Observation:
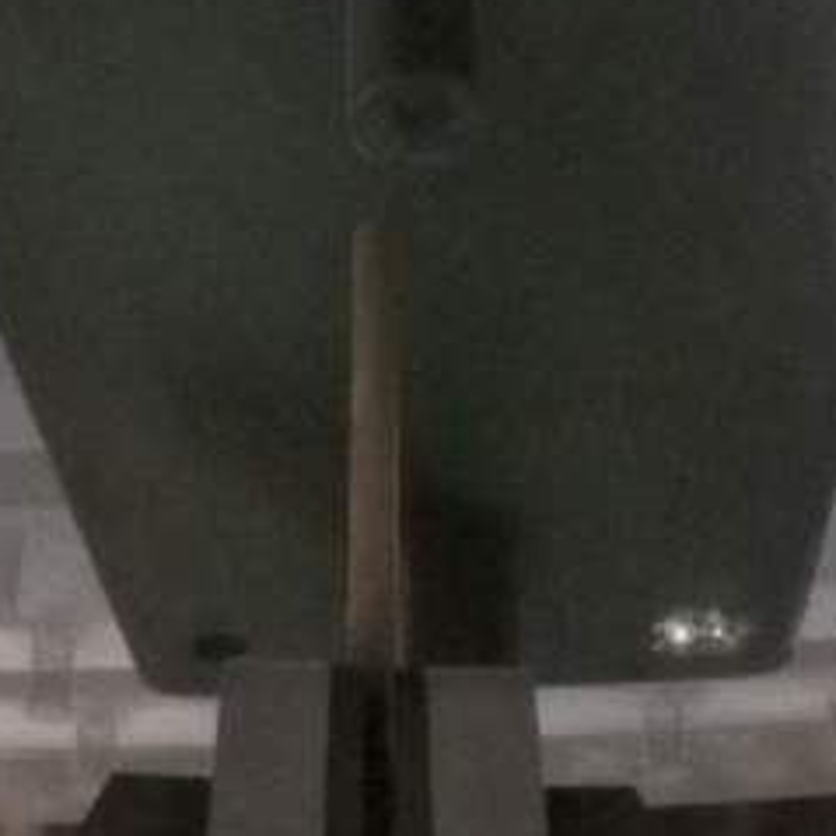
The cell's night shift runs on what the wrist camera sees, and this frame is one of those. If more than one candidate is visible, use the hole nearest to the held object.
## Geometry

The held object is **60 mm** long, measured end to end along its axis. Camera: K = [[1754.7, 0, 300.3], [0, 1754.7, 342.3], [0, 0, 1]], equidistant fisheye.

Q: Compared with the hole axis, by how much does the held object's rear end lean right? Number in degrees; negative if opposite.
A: -1
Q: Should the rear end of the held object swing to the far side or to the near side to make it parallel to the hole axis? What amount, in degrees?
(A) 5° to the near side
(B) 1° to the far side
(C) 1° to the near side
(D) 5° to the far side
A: A
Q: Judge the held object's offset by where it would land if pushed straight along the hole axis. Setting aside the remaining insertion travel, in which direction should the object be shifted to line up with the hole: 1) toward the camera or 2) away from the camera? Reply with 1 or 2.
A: 1
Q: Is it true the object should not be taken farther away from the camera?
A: Yes
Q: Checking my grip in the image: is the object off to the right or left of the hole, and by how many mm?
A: Left, 2 mm
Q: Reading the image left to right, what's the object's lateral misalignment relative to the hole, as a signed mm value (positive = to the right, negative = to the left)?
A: -2 mm
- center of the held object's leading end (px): [376, 228]
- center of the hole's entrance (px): [416, 126]
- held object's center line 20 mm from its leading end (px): [374, 545]
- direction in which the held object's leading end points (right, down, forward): [0.03, -0.85, 0.53]
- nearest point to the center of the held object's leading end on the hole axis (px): [418, 181]
